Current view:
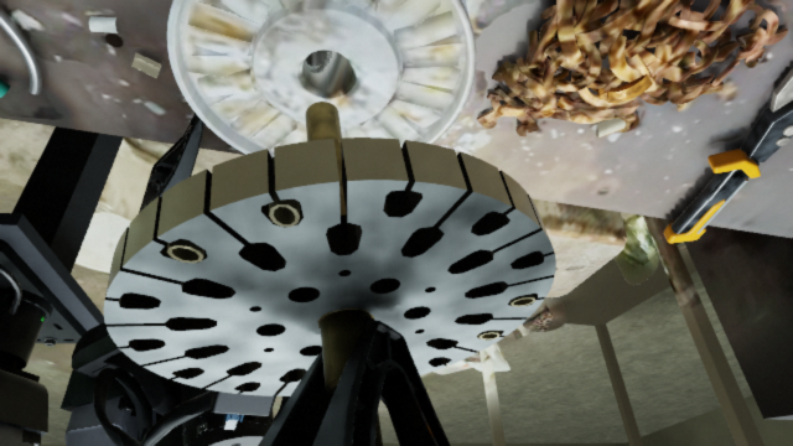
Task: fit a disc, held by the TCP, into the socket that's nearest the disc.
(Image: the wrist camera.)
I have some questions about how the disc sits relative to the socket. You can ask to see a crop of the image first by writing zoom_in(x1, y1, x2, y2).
zoom_in(160, 0, 440, 280)
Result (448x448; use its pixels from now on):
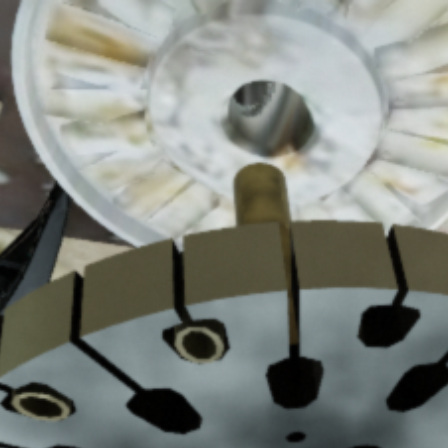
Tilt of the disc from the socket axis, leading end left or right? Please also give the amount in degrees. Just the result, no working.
7 degrees left
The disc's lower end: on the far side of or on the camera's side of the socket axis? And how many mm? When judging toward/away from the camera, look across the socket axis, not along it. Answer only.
7.0 mm to the camera's side
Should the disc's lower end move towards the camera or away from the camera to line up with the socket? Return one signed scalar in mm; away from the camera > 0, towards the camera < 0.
7.0
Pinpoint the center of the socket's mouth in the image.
(267, 120)
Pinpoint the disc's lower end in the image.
(259, 182)
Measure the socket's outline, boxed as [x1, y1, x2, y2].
[221, 81, 312, 156]
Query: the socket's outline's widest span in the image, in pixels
92
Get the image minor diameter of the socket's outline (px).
74
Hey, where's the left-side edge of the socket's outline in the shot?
(221, 115)
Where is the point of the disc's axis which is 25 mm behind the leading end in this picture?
(267, 256)
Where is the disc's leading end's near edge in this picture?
(260, 161)
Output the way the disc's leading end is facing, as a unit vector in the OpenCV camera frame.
[-0.16, -0.80, 0.58]
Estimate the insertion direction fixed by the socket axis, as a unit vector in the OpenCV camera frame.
[-0.04, -0.81, 0.59]
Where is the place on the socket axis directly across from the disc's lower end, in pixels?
(262, 204)
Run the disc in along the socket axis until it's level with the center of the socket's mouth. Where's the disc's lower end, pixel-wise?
(264, 98)
